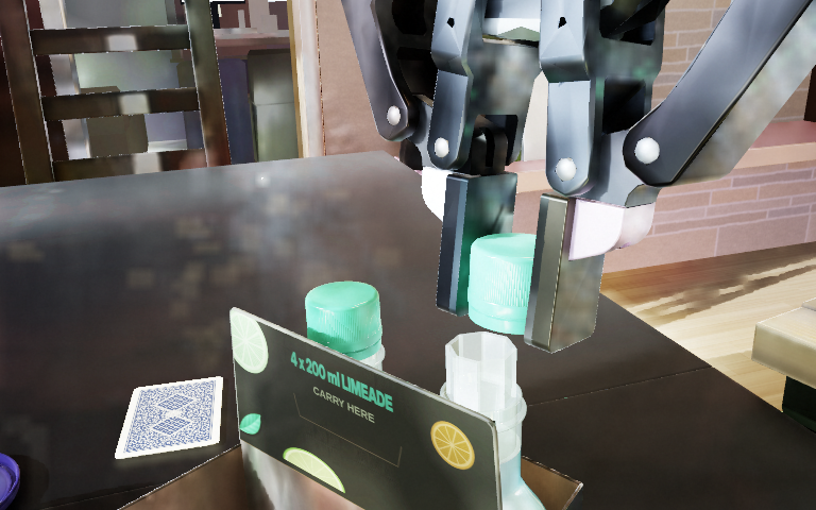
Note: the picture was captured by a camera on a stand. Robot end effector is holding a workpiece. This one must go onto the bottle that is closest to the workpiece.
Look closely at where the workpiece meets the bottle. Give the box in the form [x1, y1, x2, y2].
[410, 240, 650, 480]
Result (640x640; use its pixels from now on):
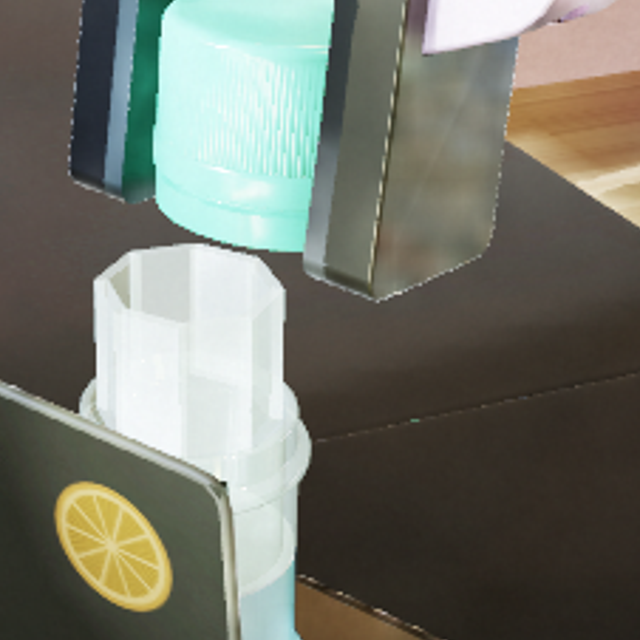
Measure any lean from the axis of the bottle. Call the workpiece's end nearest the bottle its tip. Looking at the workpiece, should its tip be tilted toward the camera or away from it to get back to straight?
away
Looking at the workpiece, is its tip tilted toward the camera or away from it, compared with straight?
toward
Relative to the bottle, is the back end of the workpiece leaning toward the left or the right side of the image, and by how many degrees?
Toward the right side, 2.4 degrees
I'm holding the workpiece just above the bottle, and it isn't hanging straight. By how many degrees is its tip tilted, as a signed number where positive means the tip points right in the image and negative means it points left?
-2.4°
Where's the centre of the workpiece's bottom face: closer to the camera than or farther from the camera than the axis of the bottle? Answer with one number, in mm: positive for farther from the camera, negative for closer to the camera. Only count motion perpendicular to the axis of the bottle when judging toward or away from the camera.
-11.0
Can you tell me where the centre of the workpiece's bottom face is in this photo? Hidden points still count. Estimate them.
(280, 202)
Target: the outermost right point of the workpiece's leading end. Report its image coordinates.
(405, 209)
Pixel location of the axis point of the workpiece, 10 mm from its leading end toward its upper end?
(285, 107)
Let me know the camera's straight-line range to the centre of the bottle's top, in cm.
20.4 cm
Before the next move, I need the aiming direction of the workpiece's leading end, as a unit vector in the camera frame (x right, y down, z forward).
[-0.01, 0.96, 0.29]
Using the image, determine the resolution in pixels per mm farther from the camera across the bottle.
4.3
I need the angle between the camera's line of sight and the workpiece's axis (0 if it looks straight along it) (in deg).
68.3
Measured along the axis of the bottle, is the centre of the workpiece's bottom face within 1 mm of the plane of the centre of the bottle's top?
No
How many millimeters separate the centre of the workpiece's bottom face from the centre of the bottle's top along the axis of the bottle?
14.9 mm
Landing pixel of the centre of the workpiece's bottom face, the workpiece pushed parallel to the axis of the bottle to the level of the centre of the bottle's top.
(277, 336)
